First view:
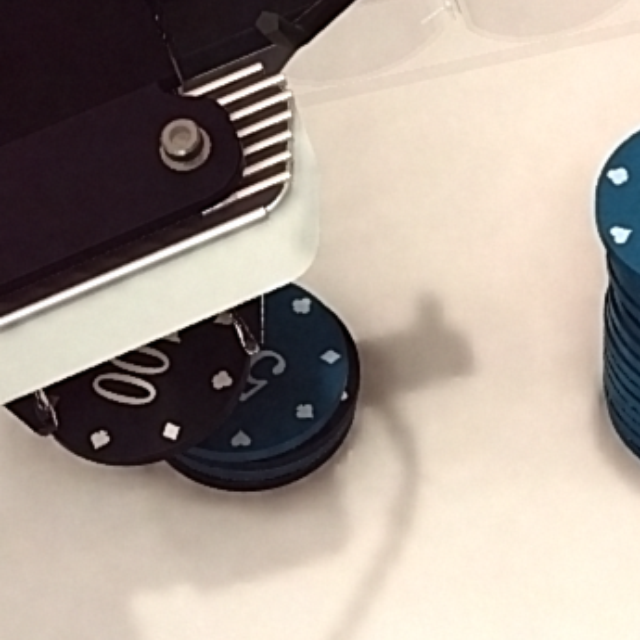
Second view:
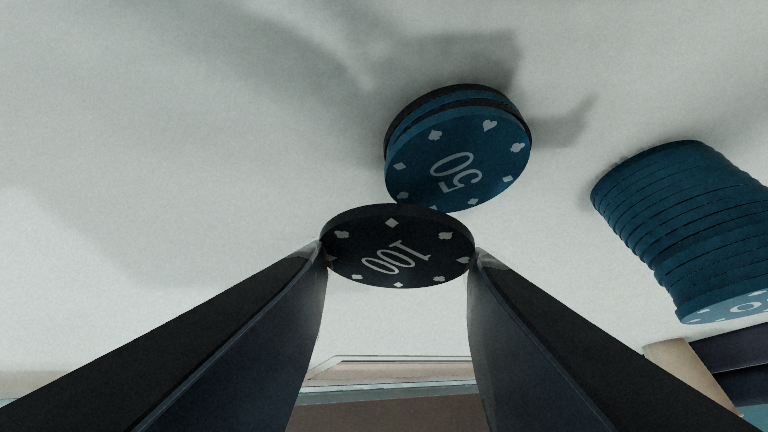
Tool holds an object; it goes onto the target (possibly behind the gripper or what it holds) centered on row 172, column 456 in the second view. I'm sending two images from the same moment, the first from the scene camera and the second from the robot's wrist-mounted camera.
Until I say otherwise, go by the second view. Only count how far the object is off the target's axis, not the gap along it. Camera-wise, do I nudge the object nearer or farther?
nearer
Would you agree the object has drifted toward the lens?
No
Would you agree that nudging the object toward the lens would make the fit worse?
No
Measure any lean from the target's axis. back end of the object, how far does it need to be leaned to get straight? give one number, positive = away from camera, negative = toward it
+3°
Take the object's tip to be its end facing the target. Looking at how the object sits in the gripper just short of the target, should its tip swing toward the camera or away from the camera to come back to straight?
Its tip should swing 3° toward the camera.
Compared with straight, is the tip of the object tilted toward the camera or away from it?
The tip is tilted 3° away from the camera.
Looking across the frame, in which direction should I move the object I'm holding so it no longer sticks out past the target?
To the right.
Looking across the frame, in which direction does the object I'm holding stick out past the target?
To the left.
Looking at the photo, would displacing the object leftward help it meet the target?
No
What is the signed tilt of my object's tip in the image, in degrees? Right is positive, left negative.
10°
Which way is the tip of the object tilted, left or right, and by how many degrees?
Right, 10 degrees
